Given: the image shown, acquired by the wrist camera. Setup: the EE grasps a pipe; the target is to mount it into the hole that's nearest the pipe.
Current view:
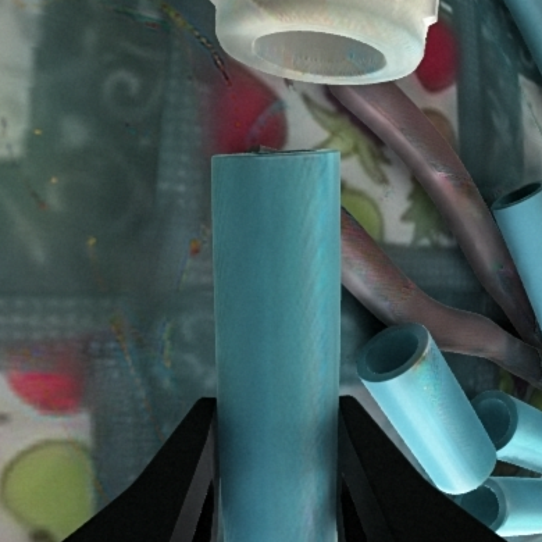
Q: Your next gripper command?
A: Tilt the pipe's tail end 7° to the left and 10° toward the viewer, pivoting on its leading end. Move the pipe 5 mm to the right. Then push it straight in.
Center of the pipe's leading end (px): [275, 148]
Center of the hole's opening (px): [319, 56]
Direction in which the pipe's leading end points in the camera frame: [-0.01, -1.00, -0.08]
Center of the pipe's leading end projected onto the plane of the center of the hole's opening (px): [286, 53]
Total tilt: 12°
